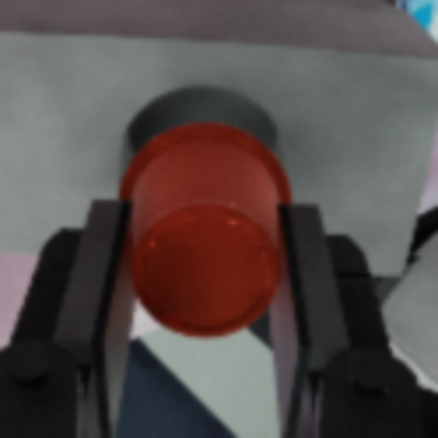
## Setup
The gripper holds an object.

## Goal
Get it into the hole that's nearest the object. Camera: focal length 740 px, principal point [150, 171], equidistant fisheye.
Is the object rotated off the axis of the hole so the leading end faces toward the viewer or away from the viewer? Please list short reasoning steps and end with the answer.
Leading end at [205, 205]
20 mm back along its center line: [205, 250]
If it were straight, that would be at [204, 270]
The difference has a component of 18.4 px toward the viewer
At about 5.3 px/mm, that's 18.4 / 5.3 = 3.5 mm
Its rear end leans asin(3.5 / 20) = 10° that way, so its leading end points away from the viewer
Answer: Away
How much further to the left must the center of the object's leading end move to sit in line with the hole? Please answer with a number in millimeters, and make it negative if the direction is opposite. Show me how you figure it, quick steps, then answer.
Leading end at [205, 205], hole at [202, 163]
Gap along the axis ≈ 15.9 mm
Pushed straight in, it lands at [205, 164]
Its miss has a component of 2.8 px to the right
Scale that way ≈ 5.05 px/mm
Offset = 2.8 / 5.05 = 0.6 mm
Answer: 0.6
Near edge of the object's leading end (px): [205, 121]
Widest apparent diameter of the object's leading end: 172 px
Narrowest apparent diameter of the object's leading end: 161 px
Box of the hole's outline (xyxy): [119, 85, 285, 233]
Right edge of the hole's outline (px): [285, 163]
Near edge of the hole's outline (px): [202, 85]
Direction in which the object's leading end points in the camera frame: [0.07, -0.31, 0.95]
